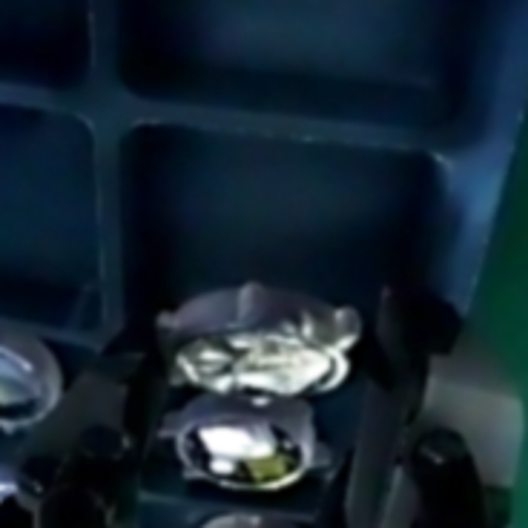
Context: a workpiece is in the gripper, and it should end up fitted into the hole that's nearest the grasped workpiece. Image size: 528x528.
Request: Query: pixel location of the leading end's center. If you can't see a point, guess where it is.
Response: [260, 325]
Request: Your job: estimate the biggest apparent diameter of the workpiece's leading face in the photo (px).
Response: 175 px
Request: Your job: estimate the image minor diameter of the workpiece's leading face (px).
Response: 77 px
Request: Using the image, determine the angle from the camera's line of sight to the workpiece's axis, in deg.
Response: 64°
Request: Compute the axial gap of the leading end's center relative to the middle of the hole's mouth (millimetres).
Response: 8.6 mm
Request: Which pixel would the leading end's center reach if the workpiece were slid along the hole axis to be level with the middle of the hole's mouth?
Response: [264, 296]
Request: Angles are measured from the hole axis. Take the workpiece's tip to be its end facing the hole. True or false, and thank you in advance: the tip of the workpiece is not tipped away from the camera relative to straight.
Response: True
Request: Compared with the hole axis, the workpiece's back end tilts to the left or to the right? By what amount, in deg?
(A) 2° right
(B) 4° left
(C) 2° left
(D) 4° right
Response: D
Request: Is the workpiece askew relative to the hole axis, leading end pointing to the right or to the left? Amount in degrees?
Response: left, 4°
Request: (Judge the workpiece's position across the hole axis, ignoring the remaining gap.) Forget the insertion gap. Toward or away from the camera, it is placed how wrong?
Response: Too far away from the camera
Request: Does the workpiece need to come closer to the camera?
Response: Yes.
